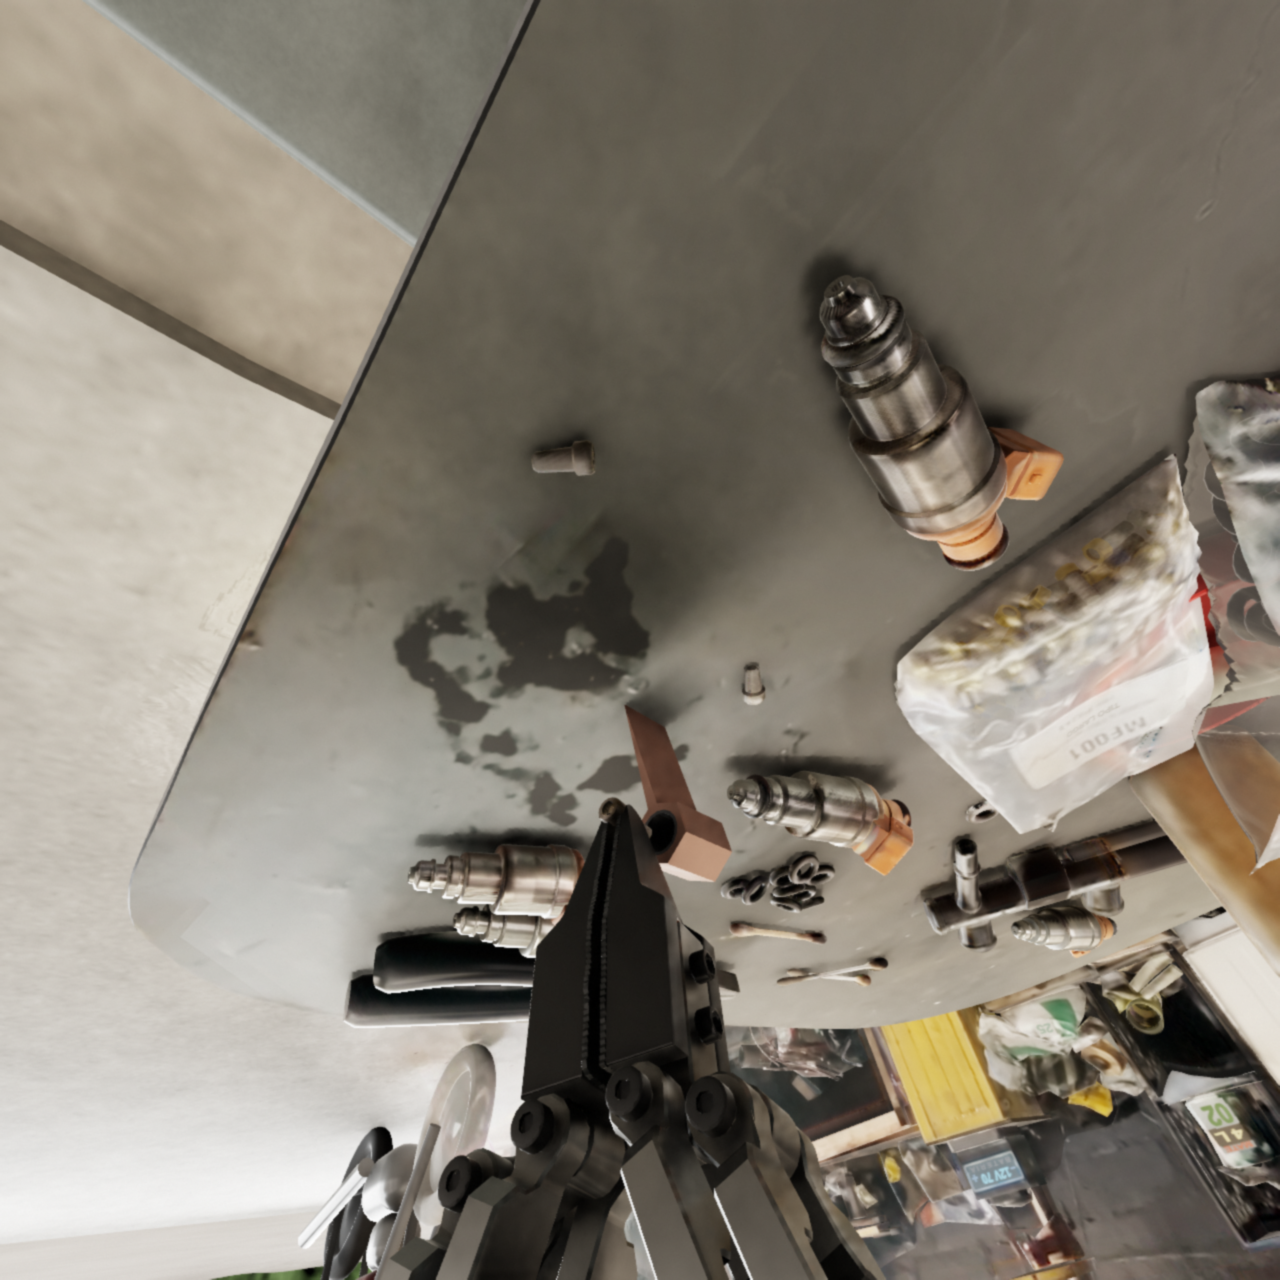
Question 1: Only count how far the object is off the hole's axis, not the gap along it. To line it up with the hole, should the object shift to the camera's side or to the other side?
the camera's side
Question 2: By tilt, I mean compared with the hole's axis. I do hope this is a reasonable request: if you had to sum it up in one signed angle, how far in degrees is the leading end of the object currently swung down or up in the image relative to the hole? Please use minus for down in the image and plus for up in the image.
-9°
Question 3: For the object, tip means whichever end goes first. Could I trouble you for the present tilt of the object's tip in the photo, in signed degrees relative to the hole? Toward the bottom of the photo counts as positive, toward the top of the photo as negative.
+9°
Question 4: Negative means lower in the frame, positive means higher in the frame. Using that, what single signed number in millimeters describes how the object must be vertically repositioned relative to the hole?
+1.7 mm
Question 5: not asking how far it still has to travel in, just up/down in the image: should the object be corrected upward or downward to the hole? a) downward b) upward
b
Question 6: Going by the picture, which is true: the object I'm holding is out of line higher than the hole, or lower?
lower
